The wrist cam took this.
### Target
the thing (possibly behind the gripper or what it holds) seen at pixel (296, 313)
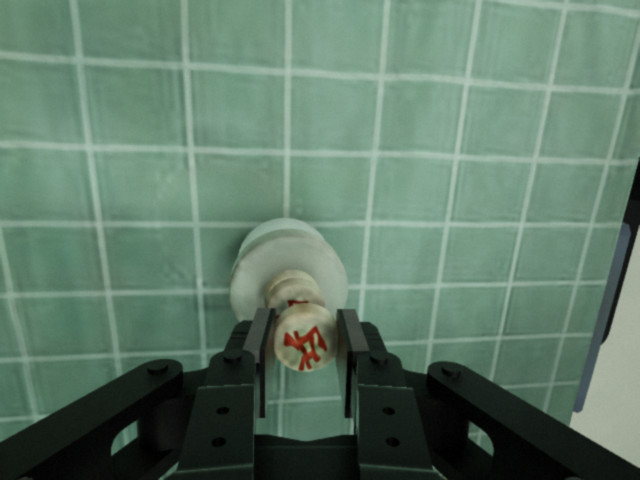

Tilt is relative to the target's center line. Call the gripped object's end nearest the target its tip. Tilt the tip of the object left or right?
Left

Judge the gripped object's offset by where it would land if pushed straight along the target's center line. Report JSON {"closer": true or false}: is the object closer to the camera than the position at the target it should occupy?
{"closer": false}

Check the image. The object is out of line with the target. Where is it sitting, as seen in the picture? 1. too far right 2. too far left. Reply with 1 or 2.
1

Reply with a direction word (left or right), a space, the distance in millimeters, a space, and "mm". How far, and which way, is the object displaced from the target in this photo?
right 2 mm
